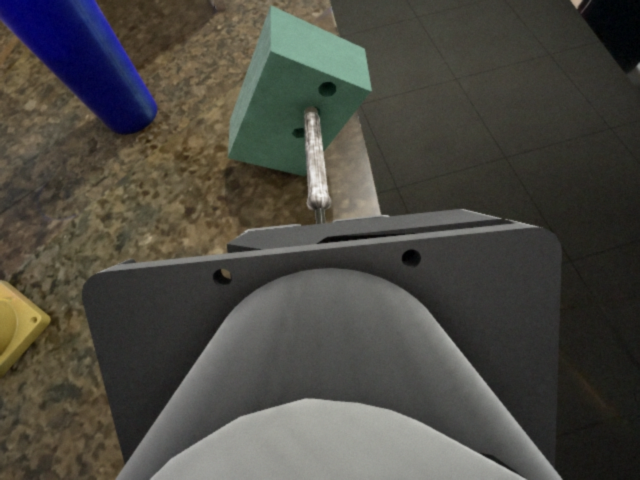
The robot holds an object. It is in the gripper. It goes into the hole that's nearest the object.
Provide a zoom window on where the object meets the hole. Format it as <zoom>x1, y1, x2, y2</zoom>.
<zoom>260, 70, 360, 170</zoom>
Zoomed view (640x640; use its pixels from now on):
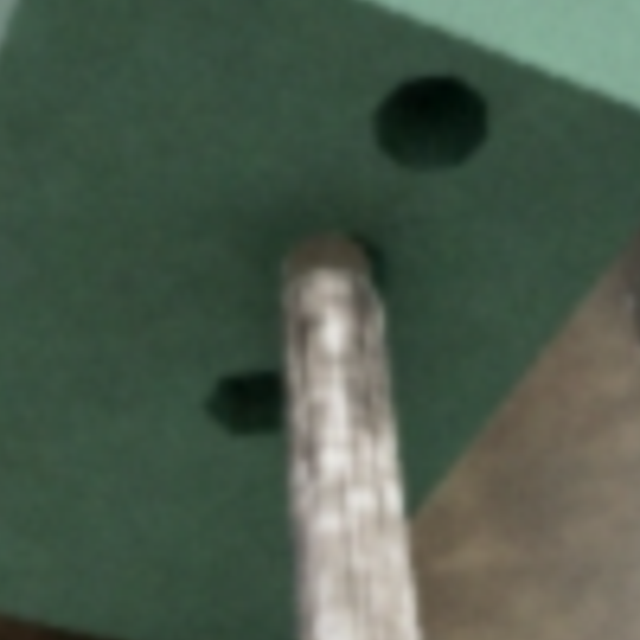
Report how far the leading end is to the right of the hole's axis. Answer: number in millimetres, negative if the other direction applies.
-0.9
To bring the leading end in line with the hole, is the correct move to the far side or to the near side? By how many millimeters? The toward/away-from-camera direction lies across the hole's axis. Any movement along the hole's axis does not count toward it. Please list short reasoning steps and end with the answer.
Leading end at (325, 257), hole at (335, 275)
Gap along the axis ≈ 4.3 mm
Pushed straight in, it lands at (322, 225)
Its miss has a component of 50.7 px to the near side
Scale that way ≈ 7.41 px/mm
Offset = 50.7 / 7.41 = 6.8 mm
=> far side, 6.8 mm
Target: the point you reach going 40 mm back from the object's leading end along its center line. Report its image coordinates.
(354, 585)
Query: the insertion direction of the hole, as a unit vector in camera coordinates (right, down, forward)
[-0.06, -0.92, 0.40]
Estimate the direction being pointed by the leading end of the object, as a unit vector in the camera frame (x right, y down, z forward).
[-0.08, -0.91, 0.40]
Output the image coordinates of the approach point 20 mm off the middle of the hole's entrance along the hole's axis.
(346, 427)
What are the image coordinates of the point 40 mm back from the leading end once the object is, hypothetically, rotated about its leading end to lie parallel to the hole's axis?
(347, 585)
